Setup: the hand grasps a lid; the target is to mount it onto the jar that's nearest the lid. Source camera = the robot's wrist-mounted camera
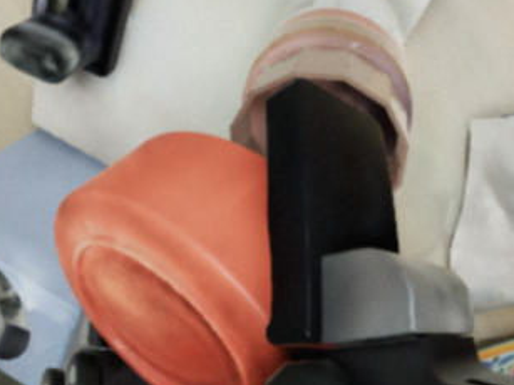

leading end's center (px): (225, 263)
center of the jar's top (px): (316, 156)
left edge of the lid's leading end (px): (121, 192)
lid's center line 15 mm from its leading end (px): (174, 313)
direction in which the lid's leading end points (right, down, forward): [0.62, -0.42, 0.67]
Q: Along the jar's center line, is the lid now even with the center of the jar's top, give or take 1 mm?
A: no
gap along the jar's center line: 44 mm
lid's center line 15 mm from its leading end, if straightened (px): (197, 326)
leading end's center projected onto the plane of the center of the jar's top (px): (274, 140)
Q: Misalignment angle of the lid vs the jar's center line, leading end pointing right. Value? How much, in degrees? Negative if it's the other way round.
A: 18
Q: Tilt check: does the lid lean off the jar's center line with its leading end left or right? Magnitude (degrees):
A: 18° right
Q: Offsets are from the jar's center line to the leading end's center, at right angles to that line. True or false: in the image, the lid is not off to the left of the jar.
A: False
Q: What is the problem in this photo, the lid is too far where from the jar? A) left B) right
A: A
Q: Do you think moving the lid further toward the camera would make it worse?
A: Yes
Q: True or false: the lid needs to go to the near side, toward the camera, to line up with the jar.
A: False
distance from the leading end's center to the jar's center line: 12 mm
